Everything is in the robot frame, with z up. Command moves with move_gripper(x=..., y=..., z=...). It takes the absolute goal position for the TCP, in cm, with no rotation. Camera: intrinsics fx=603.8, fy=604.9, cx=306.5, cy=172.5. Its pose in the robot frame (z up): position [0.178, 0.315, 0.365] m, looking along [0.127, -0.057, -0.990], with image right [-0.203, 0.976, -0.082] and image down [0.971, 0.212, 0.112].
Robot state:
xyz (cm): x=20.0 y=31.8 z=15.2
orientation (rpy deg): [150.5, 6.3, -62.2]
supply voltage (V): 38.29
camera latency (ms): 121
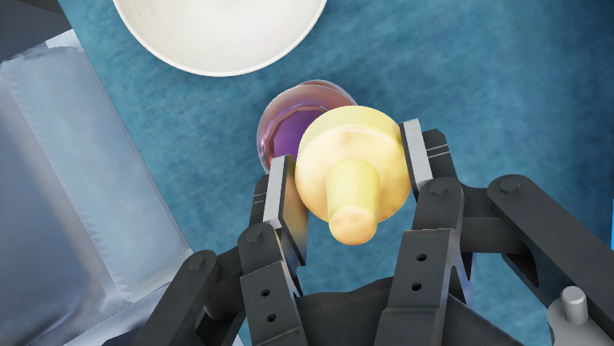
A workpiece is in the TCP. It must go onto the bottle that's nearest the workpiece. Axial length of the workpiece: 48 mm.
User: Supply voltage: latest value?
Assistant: 38.29 V

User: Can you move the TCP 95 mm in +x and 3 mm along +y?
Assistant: move_gripper(x=29.5, y=32.1, z=15.2)
